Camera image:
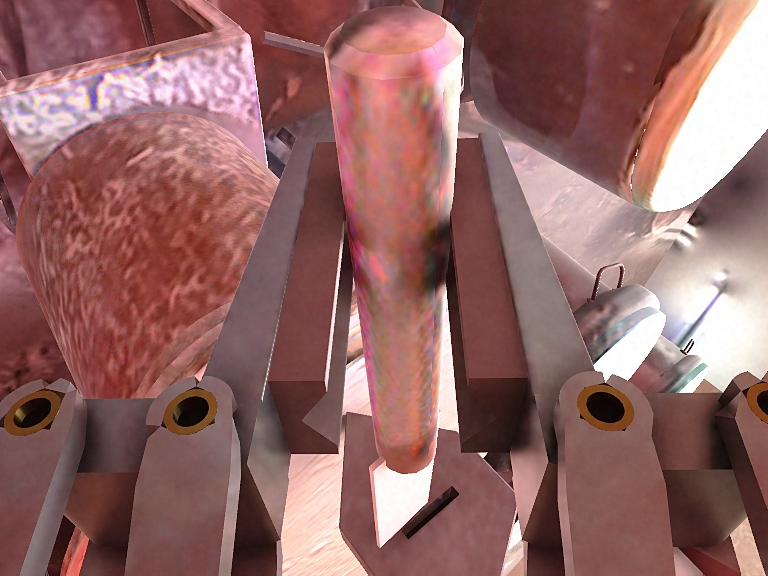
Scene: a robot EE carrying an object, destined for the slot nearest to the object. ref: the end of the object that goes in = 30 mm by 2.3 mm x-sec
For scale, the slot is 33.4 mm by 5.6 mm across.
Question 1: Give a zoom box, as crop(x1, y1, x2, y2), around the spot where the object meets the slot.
crop(310, 356, 530, 576)
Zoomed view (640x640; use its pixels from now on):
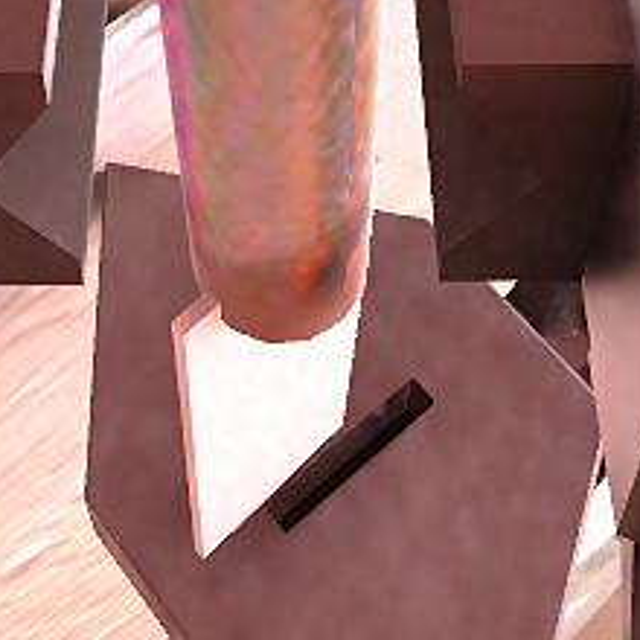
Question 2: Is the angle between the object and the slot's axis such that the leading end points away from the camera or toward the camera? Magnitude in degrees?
0.8 degrees away
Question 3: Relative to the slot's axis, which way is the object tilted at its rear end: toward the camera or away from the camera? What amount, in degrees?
0.8 degrees toward
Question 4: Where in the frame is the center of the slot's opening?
(351, 452)
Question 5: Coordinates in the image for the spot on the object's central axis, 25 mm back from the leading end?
(270, 433)
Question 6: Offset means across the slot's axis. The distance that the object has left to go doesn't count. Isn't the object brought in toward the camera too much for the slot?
Yes
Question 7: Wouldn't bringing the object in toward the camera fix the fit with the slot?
No
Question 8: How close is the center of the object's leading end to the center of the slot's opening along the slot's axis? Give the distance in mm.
13.5 mm
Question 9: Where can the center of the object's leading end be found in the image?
(270, 485)
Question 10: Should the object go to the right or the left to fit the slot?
It should go to the right.
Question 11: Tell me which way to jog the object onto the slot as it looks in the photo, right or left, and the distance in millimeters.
Right, 12.7 millimeters
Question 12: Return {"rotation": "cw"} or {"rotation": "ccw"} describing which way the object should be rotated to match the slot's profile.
{"rotation": "cw"}
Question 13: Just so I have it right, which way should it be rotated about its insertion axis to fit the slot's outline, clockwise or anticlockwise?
Clockwise
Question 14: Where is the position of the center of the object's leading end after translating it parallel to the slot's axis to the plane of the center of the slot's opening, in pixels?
(271, 511)
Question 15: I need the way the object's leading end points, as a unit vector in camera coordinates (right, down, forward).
[0.03, 0.63, 0.78]
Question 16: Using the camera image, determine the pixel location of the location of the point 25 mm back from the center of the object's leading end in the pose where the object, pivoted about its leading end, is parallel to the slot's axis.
(269, 430)
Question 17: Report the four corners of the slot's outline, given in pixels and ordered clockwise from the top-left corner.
(263, 505), (413, 376), (436, 402), (285, 533)
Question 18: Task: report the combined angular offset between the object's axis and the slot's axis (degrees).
0.8
